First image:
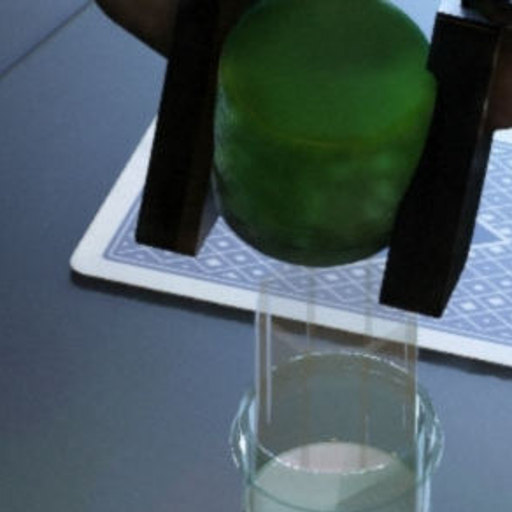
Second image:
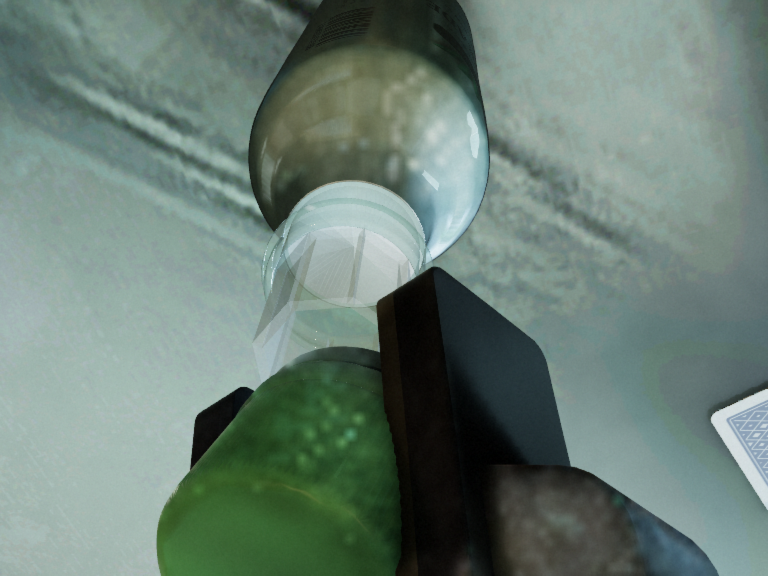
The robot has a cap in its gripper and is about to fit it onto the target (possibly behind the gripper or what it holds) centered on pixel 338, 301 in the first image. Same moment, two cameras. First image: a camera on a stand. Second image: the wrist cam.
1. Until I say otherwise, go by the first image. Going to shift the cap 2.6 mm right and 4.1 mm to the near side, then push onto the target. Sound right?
No. Tilt the cap's tail end 4° left and 15° to the far side, pivoting on its leading end. Then make that move, and push it straight on.
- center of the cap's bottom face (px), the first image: [315, 183]
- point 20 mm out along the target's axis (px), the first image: [338, 169]
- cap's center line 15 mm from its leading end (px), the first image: [324, 106]
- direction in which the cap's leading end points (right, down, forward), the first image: [-0.09, 0.56, 0.82]
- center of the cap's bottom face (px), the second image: [361, 444]
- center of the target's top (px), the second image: [332, 364]
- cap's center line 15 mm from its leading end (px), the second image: [310, 532]
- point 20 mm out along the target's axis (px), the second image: [311, 474]
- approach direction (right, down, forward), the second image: [0.05, -0.50, 0.87]
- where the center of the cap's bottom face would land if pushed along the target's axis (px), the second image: [370, 367]
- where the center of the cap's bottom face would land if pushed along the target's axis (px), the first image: [316, 279]
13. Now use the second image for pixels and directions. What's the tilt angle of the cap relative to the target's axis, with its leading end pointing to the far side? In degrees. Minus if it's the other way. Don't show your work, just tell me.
3
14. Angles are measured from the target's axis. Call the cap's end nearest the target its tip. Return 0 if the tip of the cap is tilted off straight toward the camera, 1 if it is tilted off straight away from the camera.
1
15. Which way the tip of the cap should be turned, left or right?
It should be turned to the left.
